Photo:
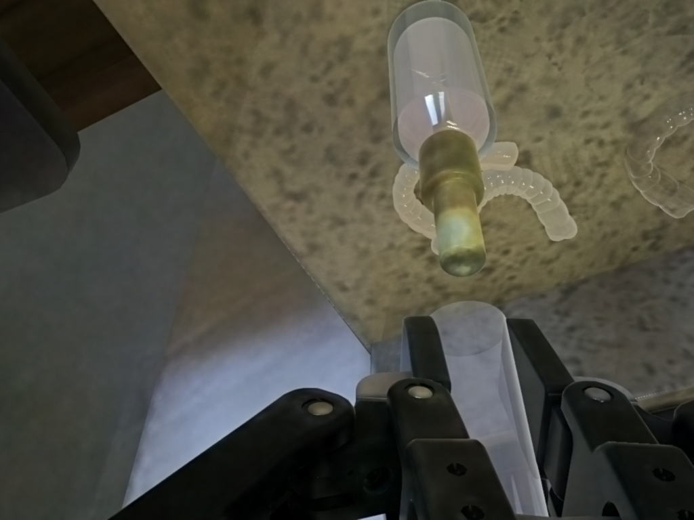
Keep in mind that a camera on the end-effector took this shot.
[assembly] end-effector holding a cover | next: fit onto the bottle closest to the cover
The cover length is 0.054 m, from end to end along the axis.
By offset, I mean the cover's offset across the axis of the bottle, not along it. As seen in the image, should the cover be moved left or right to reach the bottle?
Right
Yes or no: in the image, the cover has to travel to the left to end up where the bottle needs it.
No
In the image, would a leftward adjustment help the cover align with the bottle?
No
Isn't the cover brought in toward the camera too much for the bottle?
No
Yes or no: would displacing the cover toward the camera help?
Yes
